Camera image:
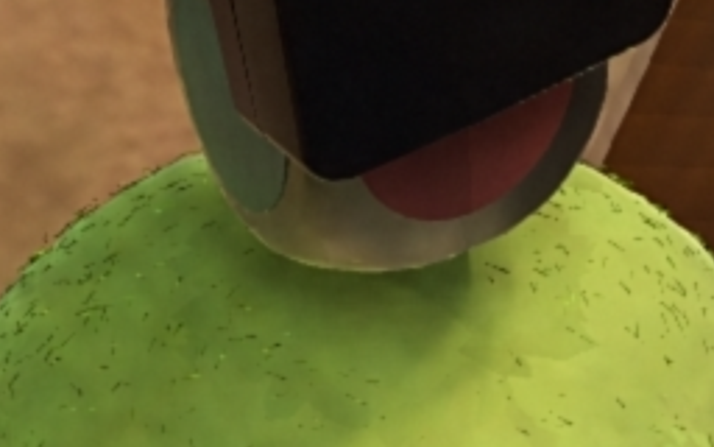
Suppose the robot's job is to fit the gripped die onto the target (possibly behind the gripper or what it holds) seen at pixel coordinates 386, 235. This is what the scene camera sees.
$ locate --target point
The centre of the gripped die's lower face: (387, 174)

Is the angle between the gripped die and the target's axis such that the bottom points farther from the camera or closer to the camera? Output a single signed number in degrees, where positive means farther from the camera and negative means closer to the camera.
-8
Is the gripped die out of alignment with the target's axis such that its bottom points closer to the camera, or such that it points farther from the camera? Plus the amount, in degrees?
8° closer
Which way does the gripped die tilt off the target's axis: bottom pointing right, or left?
right
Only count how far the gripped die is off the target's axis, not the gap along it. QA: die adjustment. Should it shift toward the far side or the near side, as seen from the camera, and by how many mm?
Far side, 2.3 mm
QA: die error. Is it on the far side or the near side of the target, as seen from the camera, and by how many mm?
Near side, 2.3 mm
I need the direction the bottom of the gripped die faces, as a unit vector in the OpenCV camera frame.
[0.04, 0.93, 0.37]
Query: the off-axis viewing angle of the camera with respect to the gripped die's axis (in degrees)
59
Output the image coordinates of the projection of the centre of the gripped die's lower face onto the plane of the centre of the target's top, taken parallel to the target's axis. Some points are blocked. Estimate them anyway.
(383, 262)
